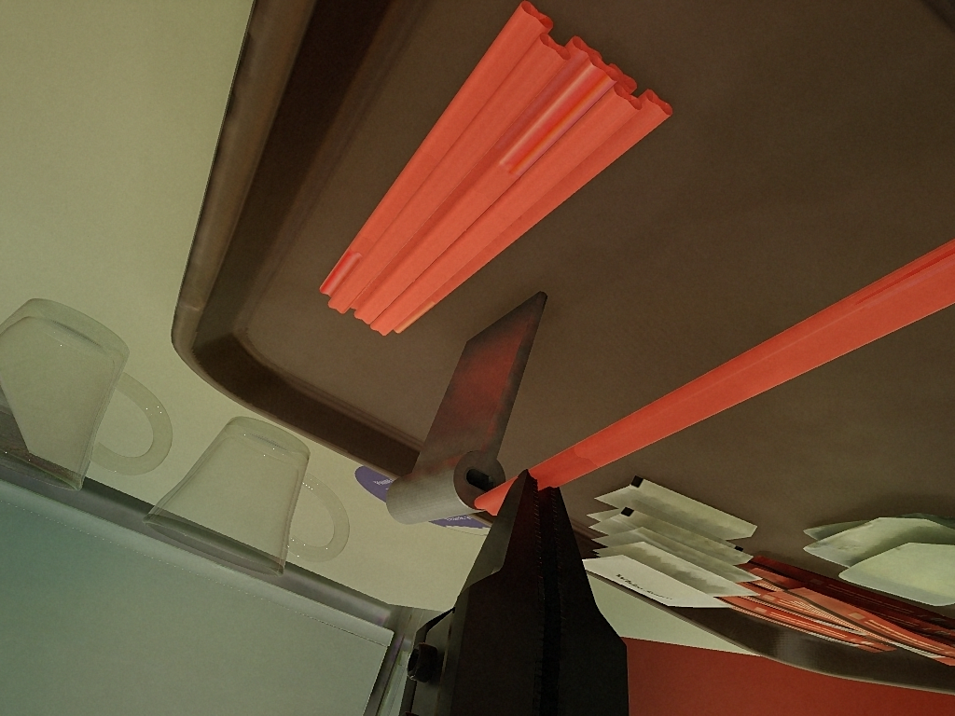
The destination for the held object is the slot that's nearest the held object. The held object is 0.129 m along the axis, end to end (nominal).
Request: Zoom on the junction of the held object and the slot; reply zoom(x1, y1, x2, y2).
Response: zoom(410, 430, 550, 570)
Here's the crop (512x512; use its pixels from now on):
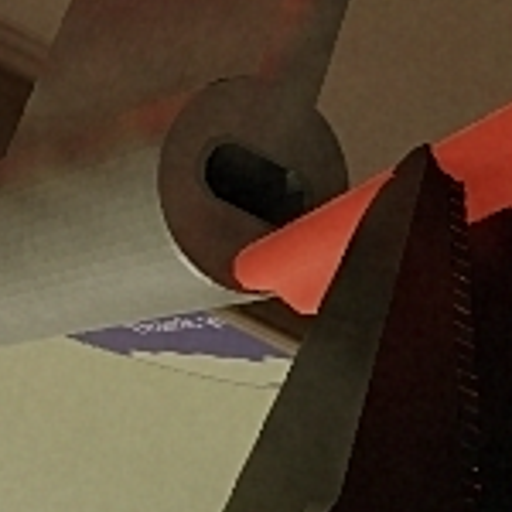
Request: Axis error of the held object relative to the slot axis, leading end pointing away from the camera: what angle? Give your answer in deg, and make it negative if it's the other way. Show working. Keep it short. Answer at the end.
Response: Leading end at [279, 281]
20 mm back along its center line: [430, 205]
If it were straight, that would be at [444, 248]
The difference has a component of 2.1 px closer to the camera
At about 14.94 px/mm, that's 2.1 / 14.94 = 0.1 mm
Its tail end leans asin(0.1 / 20) = 0° that way
=> 0
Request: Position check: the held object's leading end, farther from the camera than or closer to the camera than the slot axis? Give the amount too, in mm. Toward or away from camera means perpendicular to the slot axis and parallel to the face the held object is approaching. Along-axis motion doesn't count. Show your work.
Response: Leading end at [279, 281], slot at [255, 184]
Gap along the axis ≈ 2.0 mm
Pushed straight in, it lands at [264, 283]
Its miss has a component of 13.2 px closer to the camera
Scale that way ≈ 13.65 px/mm
Offset = 13.2 / 13.65 = 1.0 mm
=> 1.0 mm closer
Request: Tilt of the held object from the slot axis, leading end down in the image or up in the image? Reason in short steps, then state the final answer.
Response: Leading end at [279, 281]
20 mm back along its center line: [430, 205]
If it were straight, that would be at [444, 248]
The difference has a component of 45.3 px up in the image
At about 18.07 px/mm, that's 45.3 / 18.07 = 2.5 mm
Its tail end leans asin(2.5 / 20) = 7° that way, so its leading end points down in the image
=> Down
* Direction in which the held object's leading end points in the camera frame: [-0.42, 0.40, 0.82]
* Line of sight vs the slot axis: 28°
